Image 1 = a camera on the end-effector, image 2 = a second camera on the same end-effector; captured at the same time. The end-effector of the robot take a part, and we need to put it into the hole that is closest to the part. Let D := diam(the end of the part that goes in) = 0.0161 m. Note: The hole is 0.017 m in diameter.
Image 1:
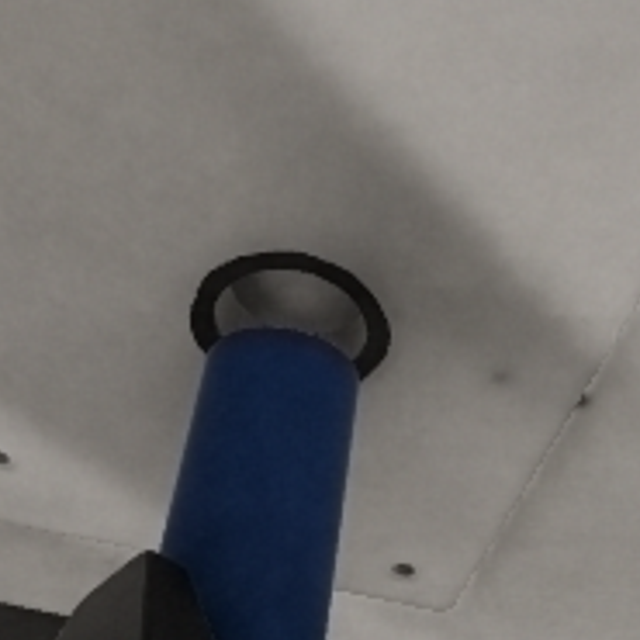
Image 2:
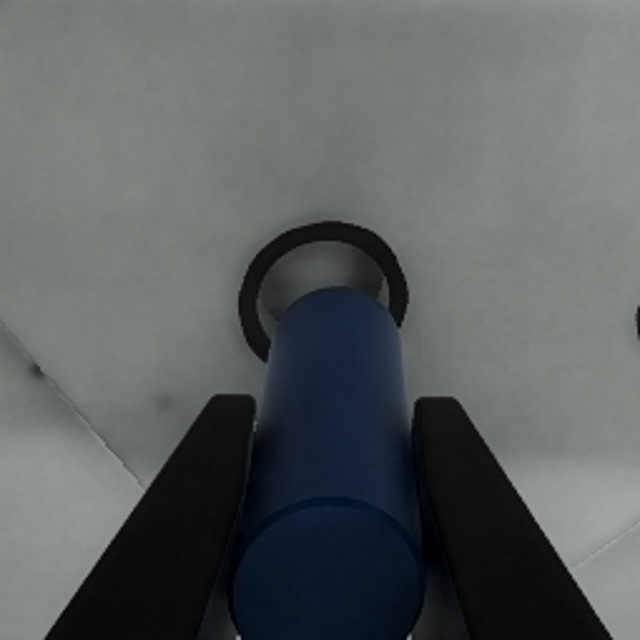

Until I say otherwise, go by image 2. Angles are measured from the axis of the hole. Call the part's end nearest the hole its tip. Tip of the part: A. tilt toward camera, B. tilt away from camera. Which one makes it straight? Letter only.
A
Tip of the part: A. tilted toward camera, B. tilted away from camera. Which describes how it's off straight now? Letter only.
B
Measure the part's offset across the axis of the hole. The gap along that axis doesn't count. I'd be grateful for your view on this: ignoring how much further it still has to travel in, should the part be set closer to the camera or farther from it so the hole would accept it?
closer
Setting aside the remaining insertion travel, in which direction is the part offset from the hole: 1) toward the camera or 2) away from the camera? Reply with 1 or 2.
2
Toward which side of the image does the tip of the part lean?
Right
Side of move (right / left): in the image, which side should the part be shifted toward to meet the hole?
Left
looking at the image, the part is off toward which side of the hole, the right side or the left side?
the right side
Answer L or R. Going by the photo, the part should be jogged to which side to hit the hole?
L
